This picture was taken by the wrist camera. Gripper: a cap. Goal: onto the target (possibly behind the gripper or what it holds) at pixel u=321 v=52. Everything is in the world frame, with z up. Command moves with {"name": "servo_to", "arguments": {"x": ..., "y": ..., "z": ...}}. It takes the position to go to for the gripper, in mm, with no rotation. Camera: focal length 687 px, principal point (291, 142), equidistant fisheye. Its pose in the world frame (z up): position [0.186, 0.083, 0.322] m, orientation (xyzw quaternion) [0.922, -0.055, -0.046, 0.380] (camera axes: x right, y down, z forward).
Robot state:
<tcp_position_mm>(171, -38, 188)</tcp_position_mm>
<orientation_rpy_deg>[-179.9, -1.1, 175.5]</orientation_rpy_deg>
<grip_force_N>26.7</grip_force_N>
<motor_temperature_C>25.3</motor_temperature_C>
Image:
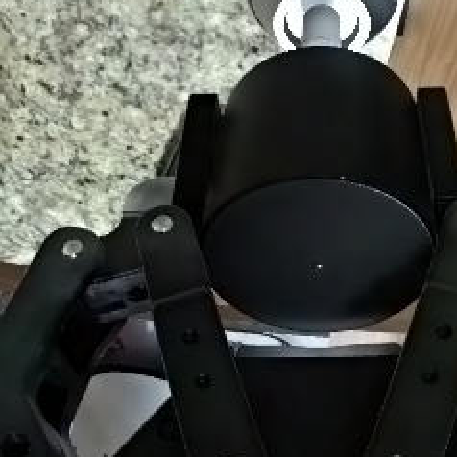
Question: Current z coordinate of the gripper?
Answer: 188 mm
